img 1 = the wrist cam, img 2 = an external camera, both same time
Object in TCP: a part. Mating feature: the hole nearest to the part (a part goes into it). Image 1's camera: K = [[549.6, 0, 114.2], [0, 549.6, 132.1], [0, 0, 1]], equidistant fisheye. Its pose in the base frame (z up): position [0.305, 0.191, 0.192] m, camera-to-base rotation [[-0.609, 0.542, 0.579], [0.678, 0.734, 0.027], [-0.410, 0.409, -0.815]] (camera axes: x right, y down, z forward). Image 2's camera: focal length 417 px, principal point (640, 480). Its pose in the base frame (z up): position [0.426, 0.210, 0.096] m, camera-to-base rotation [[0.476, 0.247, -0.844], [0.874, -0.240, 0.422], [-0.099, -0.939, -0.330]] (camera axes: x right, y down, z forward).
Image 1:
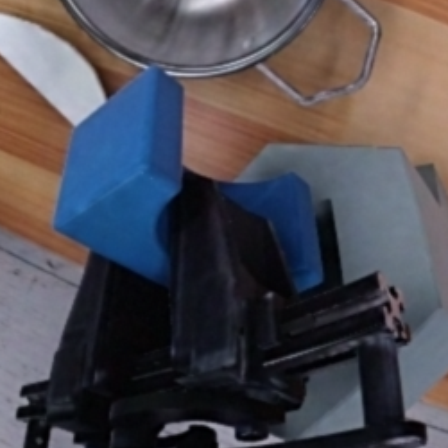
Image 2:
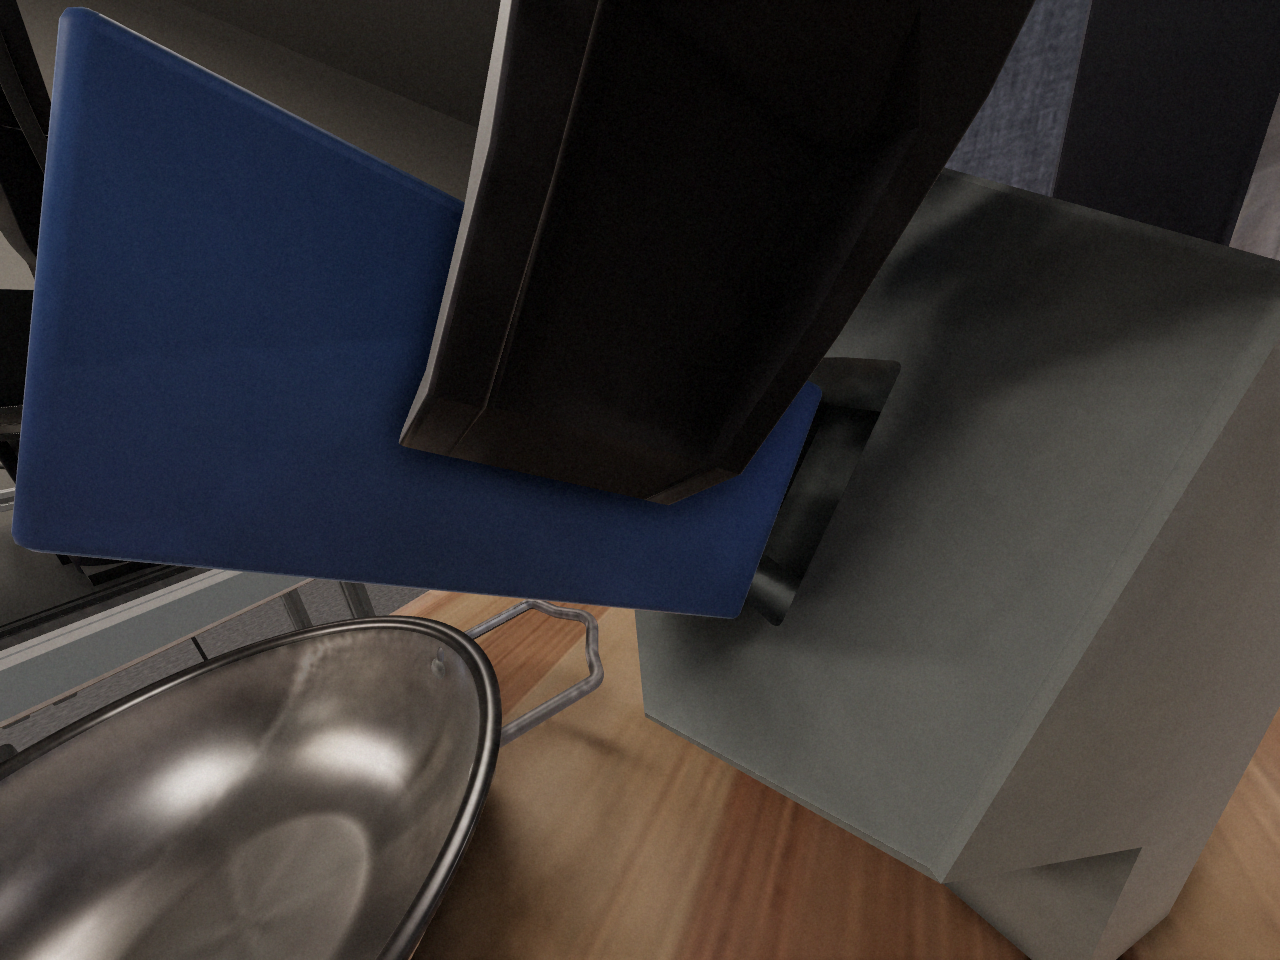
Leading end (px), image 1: (272, 253)
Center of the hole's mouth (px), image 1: (282, 273)
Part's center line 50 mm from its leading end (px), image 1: (136, 164)
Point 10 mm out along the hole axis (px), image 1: (263, 260)
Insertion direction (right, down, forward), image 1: [0.70, 0.51, 0.50]
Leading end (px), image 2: (715, 477)
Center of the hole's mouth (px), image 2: (754, 464)
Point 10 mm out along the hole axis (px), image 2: (702, 444)
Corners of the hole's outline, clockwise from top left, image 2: (739, 355), (909, 358), (777, 630), (667, 524)
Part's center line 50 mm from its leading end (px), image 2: (309, 356)
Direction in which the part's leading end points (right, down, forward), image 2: [0.86, 0.23, 0.46]
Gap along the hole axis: 5.4 mm
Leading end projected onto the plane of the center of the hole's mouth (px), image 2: (743, 487)
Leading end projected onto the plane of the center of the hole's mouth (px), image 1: (282, 260)
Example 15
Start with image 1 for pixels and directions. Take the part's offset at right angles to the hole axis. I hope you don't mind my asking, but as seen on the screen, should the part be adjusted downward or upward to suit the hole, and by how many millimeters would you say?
Downward, 2.8 mm
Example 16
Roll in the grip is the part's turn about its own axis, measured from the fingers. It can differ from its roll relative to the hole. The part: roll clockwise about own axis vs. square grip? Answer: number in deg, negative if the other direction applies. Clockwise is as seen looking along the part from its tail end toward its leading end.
-1
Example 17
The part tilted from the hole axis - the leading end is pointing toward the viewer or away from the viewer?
Toward
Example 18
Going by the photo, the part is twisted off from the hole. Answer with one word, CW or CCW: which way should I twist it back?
CW
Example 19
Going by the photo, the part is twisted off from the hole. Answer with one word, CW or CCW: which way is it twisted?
CCW
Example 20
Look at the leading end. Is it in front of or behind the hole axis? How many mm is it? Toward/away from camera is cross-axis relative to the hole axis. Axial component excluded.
Behind, 2.8 mm
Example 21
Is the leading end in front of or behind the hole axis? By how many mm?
Behind, 2.8 mm
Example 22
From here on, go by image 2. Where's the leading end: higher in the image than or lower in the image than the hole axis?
Lower
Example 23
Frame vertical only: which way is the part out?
Toward the bottom
